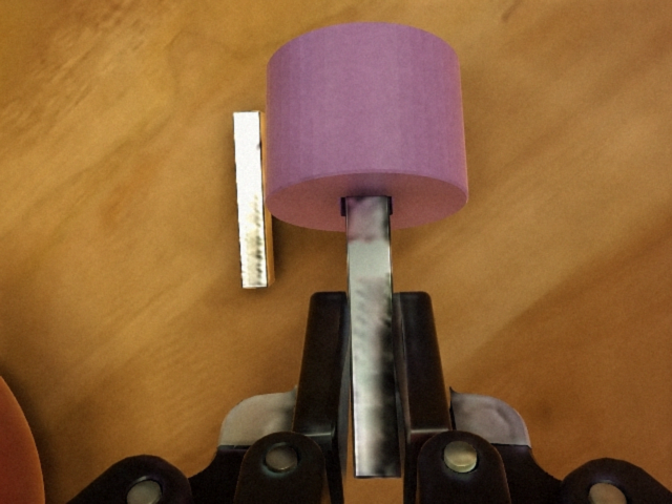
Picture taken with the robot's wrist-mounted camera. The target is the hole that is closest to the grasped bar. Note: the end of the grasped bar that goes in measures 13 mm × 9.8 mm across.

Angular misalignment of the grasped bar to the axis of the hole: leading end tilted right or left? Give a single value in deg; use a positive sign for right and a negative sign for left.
+1
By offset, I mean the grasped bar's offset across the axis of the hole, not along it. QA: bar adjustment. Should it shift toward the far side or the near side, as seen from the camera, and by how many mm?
Far side, 6 mm
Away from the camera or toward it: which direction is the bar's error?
Toward the camera.
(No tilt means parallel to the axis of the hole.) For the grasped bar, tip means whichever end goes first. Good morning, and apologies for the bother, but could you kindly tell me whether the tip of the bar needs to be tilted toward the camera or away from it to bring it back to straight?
Toward
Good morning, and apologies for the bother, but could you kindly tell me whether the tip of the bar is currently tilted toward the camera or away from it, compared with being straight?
Away
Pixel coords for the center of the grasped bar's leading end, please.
[367, 204]
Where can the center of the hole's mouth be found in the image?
[366, 206]
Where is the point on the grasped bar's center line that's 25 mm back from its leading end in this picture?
[369, 316]
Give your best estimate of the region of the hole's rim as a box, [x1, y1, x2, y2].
[337, 195, 394, 216]
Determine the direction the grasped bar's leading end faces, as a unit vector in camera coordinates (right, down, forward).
[0.00, -0.97, 0.26]
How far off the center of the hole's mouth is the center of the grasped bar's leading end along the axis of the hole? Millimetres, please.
1 mm
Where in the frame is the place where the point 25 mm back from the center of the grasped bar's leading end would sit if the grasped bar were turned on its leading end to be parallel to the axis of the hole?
[371, 317]
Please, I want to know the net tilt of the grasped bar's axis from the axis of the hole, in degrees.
2
